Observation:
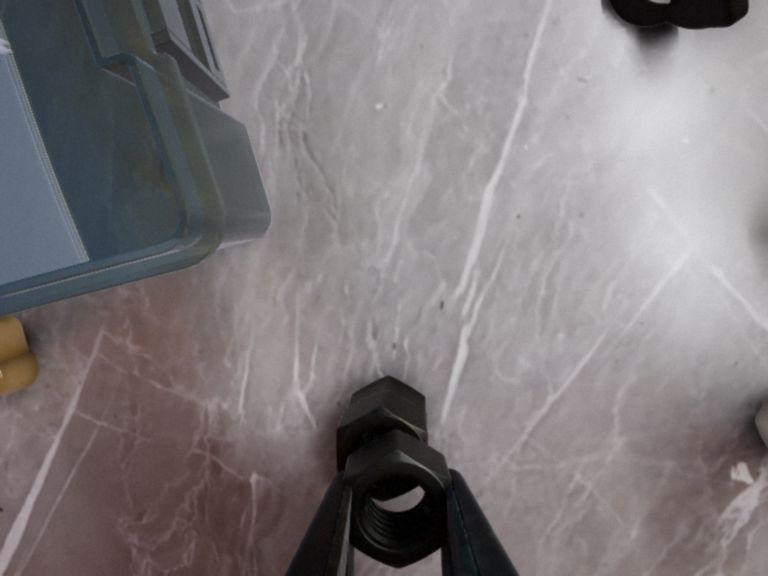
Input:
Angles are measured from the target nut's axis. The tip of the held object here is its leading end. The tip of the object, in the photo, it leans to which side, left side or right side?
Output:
left
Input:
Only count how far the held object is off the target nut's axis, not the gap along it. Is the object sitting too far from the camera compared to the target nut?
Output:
Yes
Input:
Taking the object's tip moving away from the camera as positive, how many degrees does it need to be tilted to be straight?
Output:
-6°
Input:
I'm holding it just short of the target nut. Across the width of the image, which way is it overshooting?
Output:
To the right.
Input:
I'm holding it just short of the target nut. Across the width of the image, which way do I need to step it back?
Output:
To the left.
